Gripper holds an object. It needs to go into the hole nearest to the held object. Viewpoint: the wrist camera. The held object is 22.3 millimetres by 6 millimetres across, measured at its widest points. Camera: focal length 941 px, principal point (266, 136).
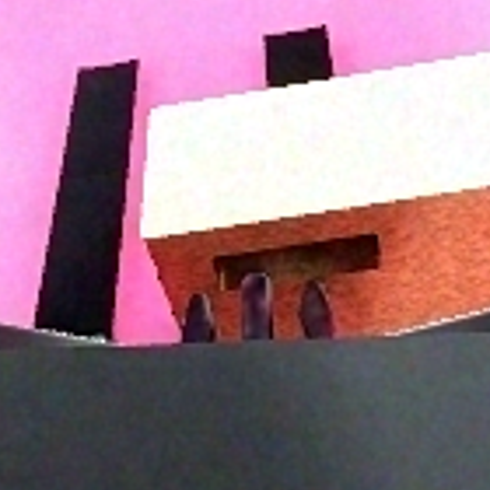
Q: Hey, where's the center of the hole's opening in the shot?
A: (297, 262)

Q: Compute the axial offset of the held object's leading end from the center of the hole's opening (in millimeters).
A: 2.9 mm

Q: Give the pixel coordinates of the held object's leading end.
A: (256, 279)

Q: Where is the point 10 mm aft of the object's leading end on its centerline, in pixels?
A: (258, 337)

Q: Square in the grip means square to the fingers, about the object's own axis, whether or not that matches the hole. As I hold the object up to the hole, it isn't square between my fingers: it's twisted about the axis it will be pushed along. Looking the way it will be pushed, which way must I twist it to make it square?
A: Clockwise

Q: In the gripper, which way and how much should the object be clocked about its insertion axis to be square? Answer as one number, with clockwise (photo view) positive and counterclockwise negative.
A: 6°

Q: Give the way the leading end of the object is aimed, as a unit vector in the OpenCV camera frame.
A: [-0.04, -0.68, 0.74]

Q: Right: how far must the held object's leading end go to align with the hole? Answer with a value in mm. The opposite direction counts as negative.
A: 6.1
